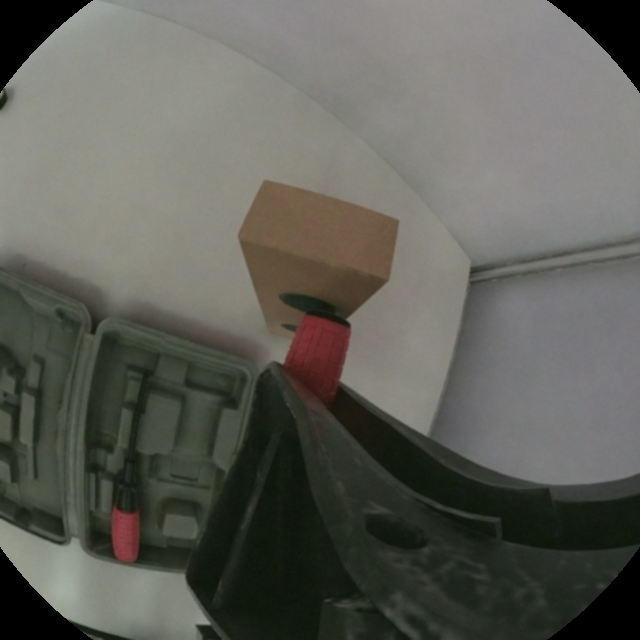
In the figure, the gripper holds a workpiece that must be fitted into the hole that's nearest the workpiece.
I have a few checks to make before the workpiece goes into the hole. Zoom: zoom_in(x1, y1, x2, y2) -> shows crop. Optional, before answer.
zoom_in(230, 250, 420, 440)
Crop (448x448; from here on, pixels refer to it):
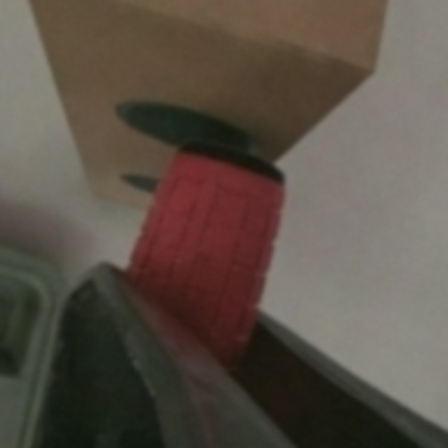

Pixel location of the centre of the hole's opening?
x=187, y=131

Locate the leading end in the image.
x=236, y=151

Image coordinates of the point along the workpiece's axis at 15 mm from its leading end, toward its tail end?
x=207, y=241

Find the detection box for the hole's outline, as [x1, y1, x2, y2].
[125, 105, 250, 154]

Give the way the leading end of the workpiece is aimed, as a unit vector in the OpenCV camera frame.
[0.31, -0.94, 0.11]

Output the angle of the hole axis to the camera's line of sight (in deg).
75

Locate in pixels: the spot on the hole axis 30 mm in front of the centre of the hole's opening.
x=138, y=302

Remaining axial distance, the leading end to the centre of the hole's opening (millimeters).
2.9 mm

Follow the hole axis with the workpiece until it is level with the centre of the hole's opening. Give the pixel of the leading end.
x=241, y=134

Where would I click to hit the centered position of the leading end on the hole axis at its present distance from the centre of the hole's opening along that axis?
x=183, y=147

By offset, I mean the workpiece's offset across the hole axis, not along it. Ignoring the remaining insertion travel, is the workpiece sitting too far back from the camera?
No.

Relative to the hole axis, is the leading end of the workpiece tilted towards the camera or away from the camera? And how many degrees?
7° towards

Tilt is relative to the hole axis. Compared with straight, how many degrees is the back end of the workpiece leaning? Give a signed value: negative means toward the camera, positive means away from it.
+7°
